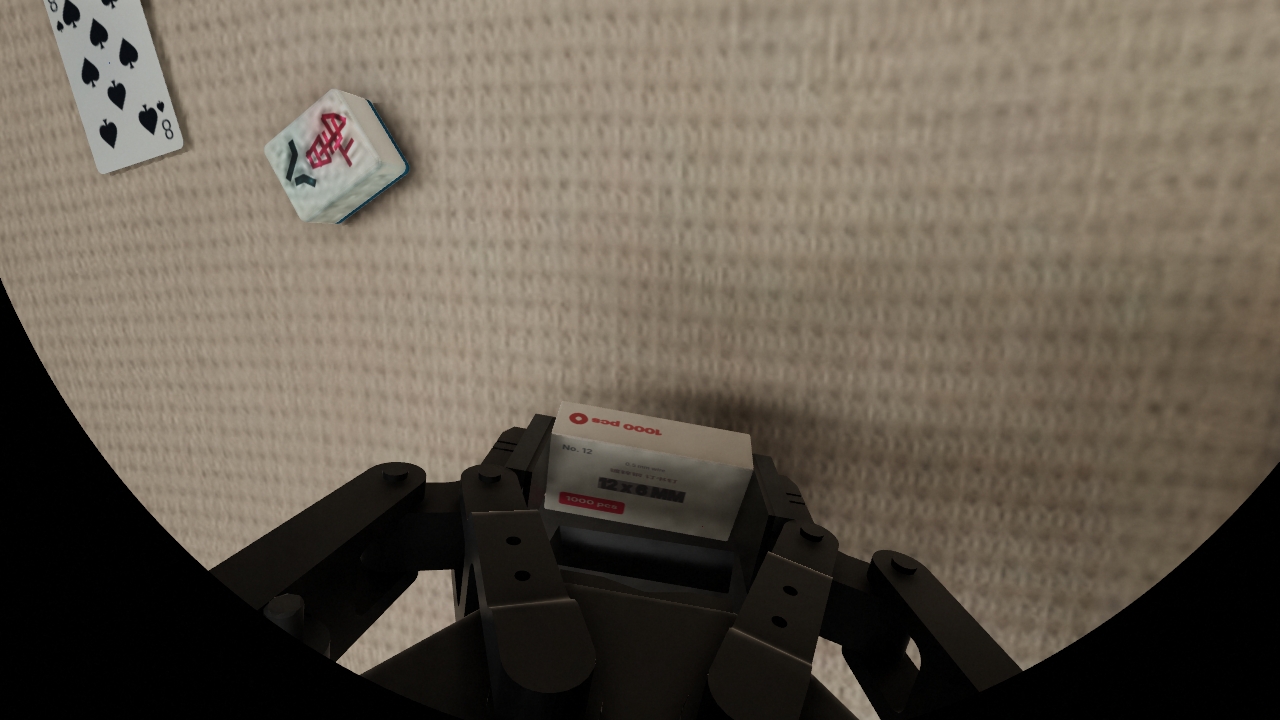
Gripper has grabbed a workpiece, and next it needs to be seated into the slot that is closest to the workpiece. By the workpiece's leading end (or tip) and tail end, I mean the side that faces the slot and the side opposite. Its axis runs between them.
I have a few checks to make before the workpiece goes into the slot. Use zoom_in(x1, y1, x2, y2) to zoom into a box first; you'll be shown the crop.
zoom_in(380, 310, 790, 720)
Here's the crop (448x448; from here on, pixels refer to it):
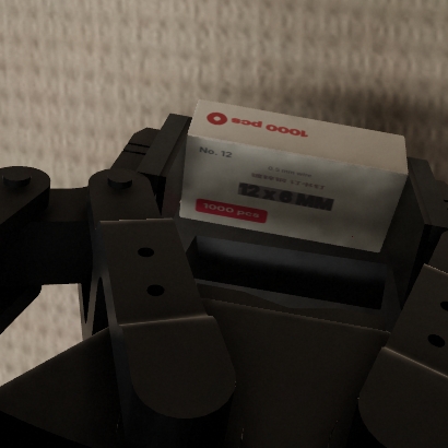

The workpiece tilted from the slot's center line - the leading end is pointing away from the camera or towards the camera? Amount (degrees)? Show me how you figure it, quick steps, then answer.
If it were straight, the workpiece would be seen about 51° from end-on
It's seen about 42° from end-on
Its tail end leans 51 - 42 = 9° towards the camera, so its leading end points away from the camera
=> Away, 9 degrees

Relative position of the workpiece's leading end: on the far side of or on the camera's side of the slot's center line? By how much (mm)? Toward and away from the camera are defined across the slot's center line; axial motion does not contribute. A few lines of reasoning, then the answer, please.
Leading end at (282, 214), slot at (280, 269)
Gap along the axis ≈ 10.4 mm
Pushed straight in, it lands at (283, 244)
Its miss has a component of 25.3 px away from the camera
Scale that way ≈ 2.53 px/mm
Offset = 25.3 / 2.53 = 10.0 mm
=> Far side, 10.0 mm

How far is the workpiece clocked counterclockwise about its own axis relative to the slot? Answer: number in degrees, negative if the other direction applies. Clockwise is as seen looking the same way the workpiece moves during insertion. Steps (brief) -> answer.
Across its leading end, its midline runs from (184, 197) to (378, 232)
Matched to the slot, that would run from (190, 185) to (377, 245)
So it's rolled about 10° counterclockwise
=> 10

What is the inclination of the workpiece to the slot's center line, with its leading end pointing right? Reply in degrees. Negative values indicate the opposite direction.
-11

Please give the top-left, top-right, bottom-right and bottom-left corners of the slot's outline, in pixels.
(195, 235), (388, 264), (380, 310), (173, 274)

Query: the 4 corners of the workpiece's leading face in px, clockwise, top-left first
(190, 178), (378, 212), (379, 254), (178, 217)

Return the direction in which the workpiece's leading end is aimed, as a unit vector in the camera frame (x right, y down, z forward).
[-0.15, 0.82, 0.55]

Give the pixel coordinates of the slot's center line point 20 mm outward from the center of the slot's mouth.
(277, 210)

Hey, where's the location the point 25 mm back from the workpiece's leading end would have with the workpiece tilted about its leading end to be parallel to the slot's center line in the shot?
(277, 139)
